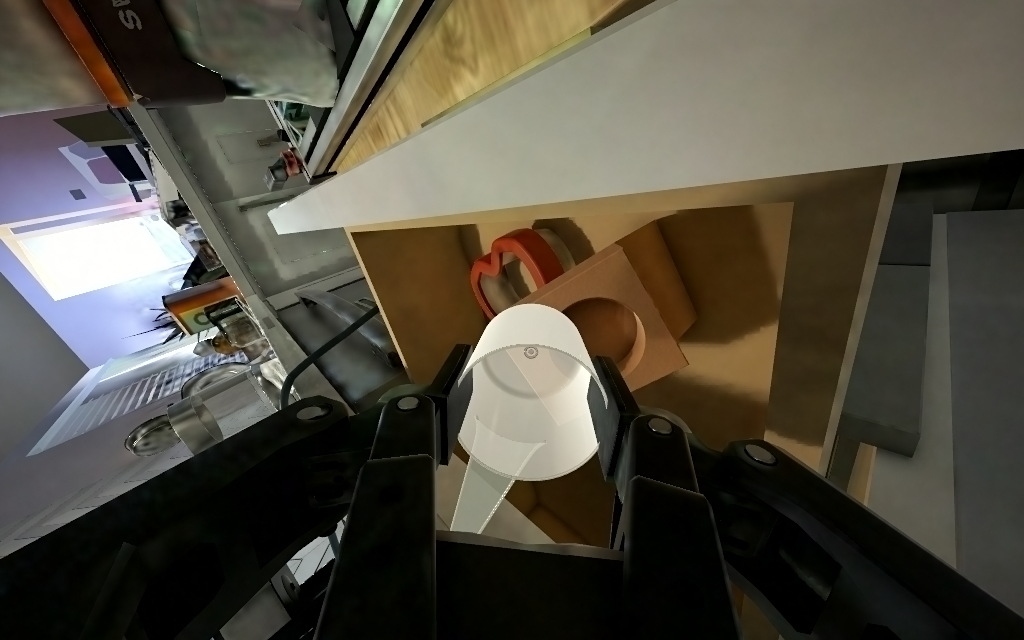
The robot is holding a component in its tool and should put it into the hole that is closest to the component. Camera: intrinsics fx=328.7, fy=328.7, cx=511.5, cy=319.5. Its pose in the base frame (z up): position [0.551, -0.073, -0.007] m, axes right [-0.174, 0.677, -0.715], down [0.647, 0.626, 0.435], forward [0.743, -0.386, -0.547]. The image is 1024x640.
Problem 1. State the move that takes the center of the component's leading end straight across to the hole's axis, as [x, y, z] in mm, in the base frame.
[-3.7, 24.7, -18.0]

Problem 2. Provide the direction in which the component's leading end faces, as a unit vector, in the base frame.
[0.49, -0.51, -0.70]

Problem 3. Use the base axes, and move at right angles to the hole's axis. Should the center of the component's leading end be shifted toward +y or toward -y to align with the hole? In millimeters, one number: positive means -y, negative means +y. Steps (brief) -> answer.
Move to the right ≈ 29.9 mm, along [-0.33, 0.69, -0.65]
Move away from the viewer ≈ 7.6 mm, along [0.81, 0.56, 0.18]
y: 29.9 × 0.69 + 7.6 × 0.56 = 24.9 mm
=> -24.9

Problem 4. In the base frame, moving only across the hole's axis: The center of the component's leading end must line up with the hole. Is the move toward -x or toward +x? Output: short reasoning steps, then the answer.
Move to the right ≈ 29.9 mm, along [-0.33, 0.69, -0.65]
Move away from the viewer ≈ 7.6 mm, along [0.81, 0.56, 0.18]
x: 29.9 × -0.33 + 7.6 × 0.81 = -3.7 mm
=> -x

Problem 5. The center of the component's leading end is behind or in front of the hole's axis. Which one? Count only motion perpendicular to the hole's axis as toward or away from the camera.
in front

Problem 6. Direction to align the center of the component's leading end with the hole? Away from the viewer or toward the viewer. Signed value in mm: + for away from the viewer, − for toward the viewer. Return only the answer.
7.6

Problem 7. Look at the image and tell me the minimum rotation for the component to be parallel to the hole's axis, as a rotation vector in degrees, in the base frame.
[3, 1, 1]

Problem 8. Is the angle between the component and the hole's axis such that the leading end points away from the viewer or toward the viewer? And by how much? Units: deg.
toward, 1°

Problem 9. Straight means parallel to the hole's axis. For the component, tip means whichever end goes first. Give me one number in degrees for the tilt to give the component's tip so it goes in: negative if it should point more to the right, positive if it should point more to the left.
-3°

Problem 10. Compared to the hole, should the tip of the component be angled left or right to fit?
Right.

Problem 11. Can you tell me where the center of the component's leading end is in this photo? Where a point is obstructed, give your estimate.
[531, 351]

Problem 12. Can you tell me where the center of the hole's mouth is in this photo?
[595, 343]

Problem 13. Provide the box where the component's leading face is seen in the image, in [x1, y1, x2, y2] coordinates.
[481, 303, 581, 395]

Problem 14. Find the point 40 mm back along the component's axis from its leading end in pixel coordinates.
[529, 401]

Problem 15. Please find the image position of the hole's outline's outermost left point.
[548, 345]

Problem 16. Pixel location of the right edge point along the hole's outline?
[645, 340]

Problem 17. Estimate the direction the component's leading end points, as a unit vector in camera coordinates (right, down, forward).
[0.07, -0.31, 0.95]

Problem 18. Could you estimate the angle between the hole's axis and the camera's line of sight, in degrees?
23°

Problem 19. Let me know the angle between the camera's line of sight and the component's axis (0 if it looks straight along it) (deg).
24°

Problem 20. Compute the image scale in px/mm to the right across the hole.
2.1

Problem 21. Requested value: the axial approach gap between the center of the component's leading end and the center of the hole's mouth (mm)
23.9 mm

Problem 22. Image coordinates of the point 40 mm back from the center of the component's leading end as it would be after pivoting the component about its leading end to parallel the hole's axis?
[521, 400]

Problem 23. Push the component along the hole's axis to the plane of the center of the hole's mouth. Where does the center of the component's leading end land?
[534, 332]

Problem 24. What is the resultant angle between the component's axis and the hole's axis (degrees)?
3°
